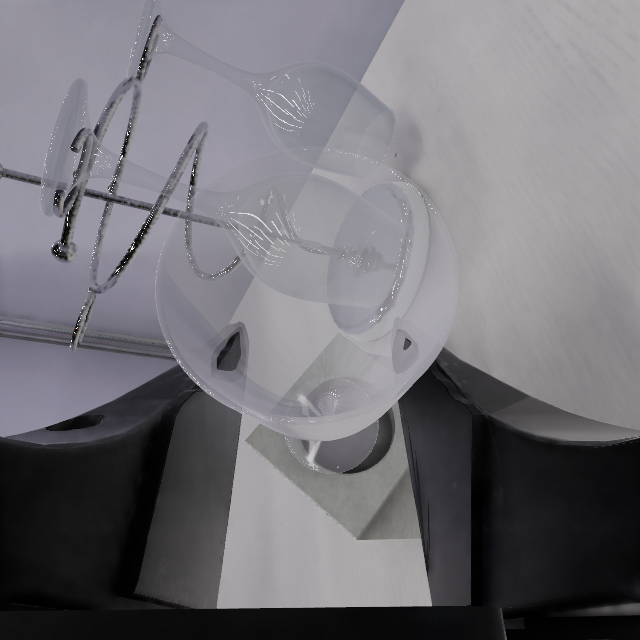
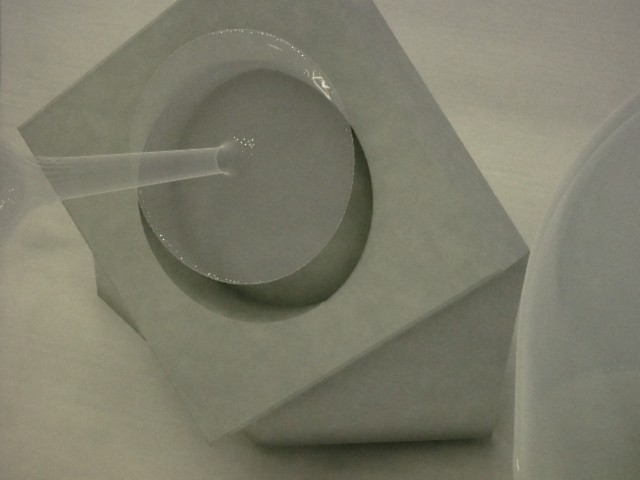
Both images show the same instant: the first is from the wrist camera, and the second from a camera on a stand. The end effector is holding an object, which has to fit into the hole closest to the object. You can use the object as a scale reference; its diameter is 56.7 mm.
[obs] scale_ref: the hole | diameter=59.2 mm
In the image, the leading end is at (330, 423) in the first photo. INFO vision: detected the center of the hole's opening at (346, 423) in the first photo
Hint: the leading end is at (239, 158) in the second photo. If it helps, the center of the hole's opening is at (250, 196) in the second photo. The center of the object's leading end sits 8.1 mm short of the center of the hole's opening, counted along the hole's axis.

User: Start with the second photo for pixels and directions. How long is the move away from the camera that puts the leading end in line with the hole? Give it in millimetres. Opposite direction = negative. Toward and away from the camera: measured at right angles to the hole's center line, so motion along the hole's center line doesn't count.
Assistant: 3.1

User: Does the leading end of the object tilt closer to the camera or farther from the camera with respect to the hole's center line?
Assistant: Closer

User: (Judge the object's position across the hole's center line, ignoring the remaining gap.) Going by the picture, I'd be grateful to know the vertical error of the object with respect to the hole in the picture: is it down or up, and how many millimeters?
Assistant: Up, 9.2 mm

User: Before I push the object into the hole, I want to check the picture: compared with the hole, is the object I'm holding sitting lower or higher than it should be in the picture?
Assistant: higher

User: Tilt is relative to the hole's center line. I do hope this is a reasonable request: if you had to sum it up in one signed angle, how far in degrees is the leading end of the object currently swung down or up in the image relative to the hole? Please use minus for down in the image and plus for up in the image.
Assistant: -2°

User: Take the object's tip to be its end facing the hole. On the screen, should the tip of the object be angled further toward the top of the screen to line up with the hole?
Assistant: Yes
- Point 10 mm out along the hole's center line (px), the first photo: (346, 419)
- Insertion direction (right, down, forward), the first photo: [0.05, 0.43, 0.90]
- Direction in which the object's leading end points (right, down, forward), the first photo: [0.04, 0.35, 0.94]
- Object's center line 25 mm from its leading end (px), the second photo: (179, 164)
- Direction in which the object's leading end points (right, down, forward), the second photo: [0.43, -0.12, 0.90]
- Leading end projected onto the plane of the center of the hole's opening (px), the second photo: (253, 155)
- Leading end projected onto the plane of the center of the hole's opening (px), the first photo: (330, 426)

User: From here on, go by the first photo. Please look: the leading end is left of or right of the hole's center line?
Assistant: Left

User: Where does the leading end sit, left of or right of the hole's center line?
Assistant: Left

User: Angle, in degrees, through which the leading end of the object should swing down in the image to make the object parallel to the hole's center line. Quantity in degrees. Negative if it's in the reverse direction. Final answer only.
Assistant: 5

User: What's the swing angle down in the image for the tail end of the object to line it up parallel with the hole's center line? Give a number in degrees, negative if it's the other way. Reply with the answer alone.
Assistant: -5
